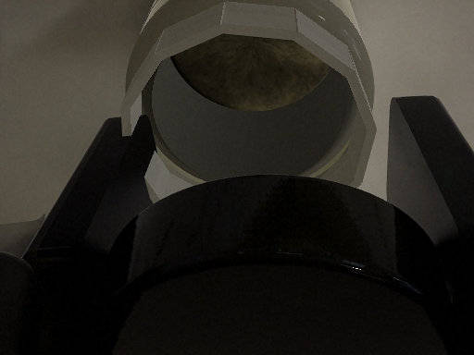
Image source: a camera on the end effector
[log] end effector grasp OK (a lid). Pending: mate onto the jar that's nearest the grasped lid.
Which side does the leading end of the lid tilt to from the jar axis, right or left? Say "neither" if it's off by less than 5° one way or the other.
neither

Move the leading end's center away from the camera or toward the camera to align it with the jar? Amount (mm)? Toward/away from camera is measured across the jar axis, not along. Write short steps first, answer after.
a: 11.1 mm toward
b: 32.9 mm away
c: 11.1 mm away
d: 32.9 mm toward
Leading end at (271, 293), jar at (246, 146)
Gap along the axis ≈ 19.2 mm
Pushed straight on, it lands at (270, 203)
Its miss has a component of 56.7 px away from the camera
Scale that way ≈ 5.09 px/mm
Offset = 56.7 / 5.09 = 11.1 mm
So: a

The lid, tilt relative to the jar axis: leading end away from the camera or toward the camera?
Toward
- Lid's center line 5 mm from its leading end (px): (271, 325)
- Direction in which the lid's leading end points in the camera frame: [0.05, -0.68, 0.73]
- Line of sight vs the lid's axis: 55°
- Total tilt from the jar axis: 6°
